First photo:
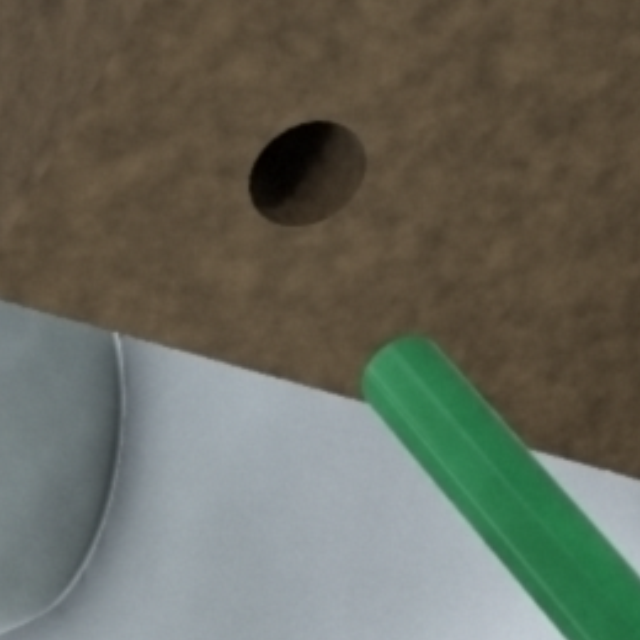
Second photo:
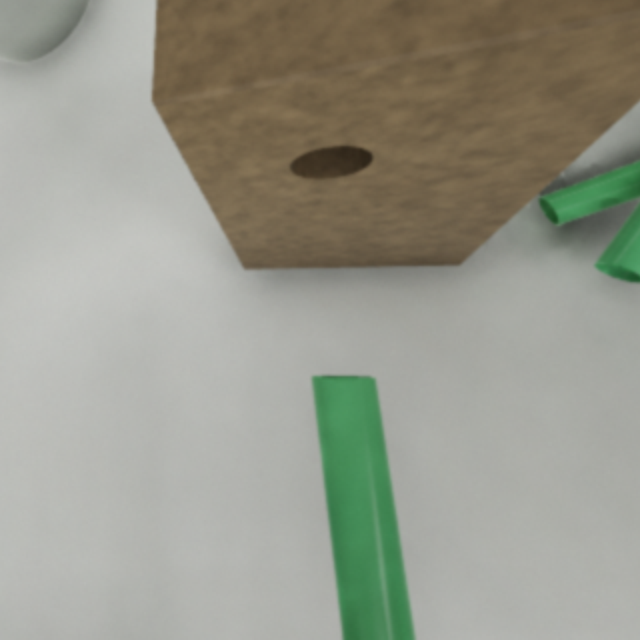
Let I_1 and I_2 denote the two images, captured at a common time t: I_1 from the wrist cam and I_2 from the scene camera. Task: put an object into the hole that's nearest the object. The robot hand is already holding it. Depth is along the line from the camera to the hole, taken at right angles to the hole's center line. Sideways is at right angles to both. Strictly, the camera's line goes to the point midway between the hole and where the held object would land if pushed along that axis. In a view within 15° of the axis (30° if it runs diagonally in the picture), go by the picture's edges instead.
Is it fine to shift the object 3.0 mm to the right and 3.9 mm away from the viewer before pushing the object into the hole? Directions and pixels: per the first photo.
Not yet. Tilt the object's tail end 5.0° to the left, pivoting on its leading end. Then make that move, and push it straight in.
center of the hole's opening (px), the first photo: [308, 174]
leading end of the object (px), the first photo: [401, 373]
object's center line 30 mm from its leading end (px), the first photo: [593, 595]
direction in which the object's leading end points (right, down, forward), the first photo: [-0.55, -0.56, 0.62]
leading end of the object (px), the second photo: [342, 376]
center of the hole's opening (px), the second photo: [330, 163]
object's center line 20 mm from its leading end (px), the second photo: [367, 556]
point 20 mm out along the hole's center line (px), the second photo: [339, 290]
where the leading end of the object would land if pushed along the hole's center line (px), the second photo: [326, 150]
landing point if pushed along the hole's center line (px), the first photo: [261, 164]
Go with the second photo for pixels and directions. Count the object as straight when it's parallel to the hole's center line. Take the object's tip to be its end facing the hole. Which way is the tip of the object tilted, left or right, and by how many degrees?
Left, 3.4 degrees
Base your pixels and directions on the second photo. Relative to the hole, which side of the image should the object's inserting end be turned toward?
Right
